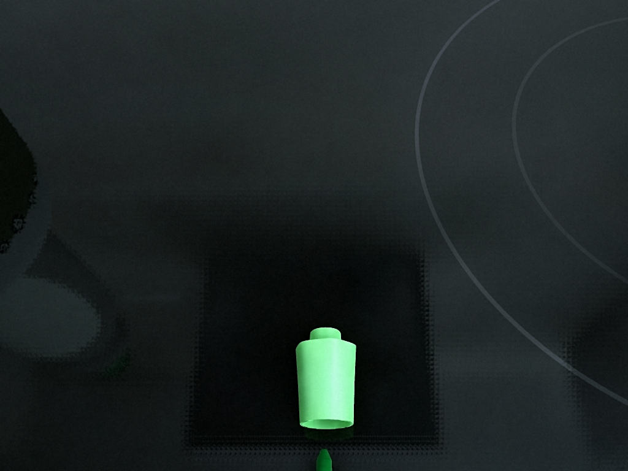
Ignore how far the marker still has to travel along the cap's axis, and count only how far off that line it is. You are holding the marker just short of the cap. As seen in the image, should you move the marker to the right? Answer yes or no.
Yes

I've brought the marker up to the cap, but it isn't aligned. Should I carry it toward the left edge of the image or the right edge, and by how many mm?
The right edge, 0.8 mm

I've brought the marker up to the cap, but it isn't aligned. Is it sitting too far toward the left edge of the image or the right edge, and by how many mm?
The left edge, 0.8 mm
